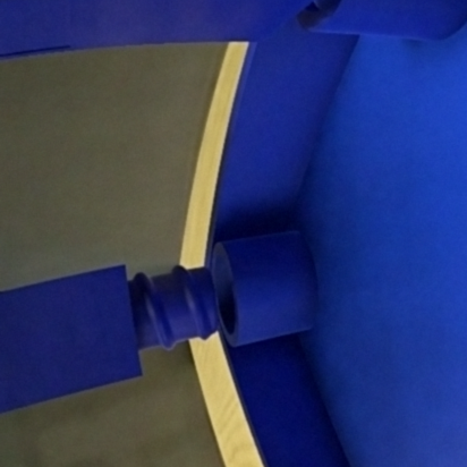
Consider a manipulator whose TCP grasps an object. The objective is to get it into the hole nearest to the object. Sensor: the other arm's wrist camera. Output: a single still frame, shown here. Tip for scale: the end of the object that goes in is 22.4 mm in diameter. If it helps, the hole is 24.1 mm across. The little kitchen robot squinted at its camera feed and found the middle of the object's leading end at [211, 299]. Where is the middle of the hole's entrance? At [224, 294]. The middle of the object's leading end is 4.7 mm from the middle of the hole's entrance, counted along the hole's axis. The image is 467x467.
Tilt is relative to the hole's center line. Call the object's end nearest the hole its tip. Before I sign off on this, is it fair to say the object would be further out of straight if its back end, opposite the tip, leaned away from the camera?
Yes
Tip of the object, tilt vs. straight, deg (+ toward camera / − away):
2°
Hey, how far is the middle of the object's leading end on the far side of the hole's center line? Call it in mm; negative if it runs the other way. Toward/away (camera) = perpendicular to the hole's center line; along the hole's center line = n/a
-2
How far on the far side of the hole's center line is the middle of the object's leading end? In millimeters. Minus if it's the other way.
-2
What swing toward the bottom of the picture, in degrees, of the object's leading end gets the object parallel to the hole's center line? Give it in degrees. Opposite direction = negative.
-1
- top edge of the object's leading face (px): [206, 265]
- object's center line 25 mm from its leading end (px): [131, 316]
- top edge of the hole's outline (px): [218, 254]
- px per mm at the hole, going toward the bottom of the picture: 3.3
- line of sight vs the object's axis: 81°
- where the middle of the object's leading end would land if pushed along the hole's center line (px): [225, 296]
